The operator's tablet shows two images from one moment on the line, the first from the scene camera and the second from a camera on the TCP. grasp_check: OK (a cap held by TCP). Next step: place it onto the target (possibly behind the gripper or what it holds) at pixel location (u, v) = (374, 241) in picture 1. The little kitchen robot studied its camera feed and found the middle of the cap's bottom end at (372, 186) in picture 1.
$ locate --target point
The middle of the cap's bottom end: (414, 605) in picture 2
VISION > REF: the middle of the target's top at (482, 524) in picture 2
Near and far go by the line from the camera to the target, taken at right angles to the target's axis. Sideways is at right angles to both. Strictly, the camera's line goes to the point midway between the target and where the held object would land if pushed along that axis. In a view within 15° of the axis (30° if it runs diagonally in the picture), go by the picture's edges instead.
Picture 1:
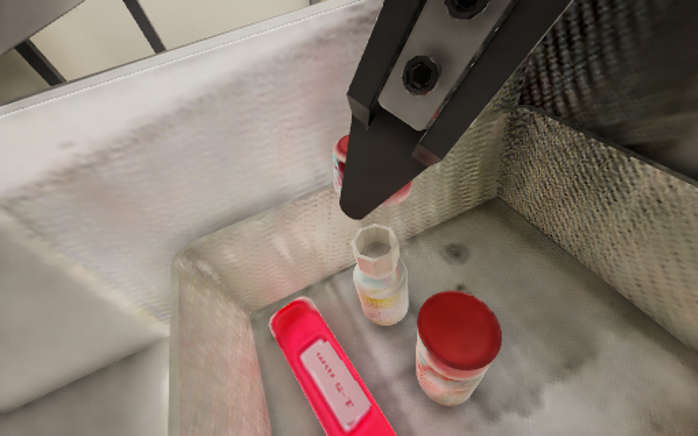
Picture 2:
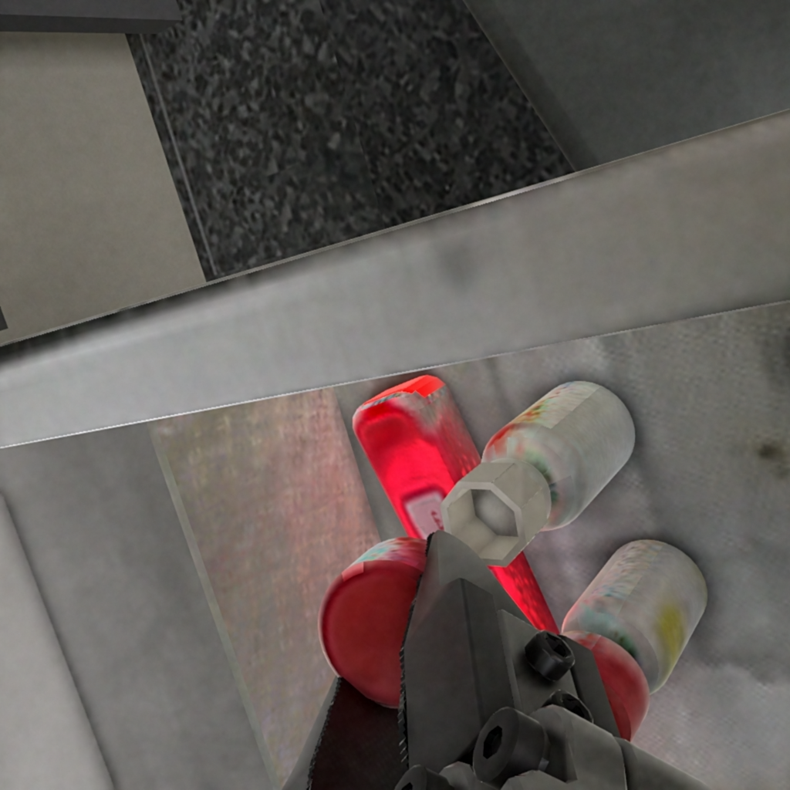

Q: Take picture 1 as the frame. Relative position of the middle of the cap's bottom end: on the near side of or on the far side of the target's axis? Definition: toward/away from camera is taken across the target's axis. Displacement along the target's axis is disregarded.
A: near side
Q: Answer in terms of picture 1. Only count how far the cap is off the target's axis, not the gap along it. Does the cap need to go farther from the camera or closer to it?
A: Farther from the camera, by 1 mm.
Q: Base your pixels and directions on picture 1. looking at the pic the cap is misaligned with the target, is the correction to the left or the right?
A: to the left
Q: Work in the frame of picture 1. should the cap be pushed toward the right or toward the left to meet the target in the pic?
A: toward the left
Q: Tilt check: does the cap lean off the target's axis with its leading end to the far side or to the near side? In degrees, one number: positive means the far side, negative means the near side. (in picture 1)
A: -11
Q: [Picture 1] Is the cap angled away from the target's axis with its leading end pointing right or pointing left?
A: left
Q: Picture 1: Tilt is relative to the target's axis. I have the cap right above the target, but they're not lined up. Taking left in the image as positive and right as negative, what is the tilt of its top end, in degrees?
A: -11°
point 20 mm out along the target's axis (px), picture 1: (368, 205)
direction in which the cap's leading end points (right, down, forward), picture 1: [-0.02, 0.80, 0.60]
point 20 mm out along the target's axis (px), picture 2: (429, 573)
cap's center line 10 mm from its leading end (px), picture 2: (394, 630)
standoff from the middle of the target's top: 28 mm
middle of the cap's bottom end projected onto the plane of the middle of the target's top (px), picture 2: (492, 530)
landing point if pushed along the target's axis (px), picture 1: (380, 242)
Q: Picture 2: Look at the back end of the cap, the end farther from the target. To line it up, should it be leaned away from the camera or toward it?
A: Away
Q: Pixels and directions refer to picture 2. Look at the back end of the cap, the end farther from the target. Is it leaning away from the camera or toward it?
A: Toward it
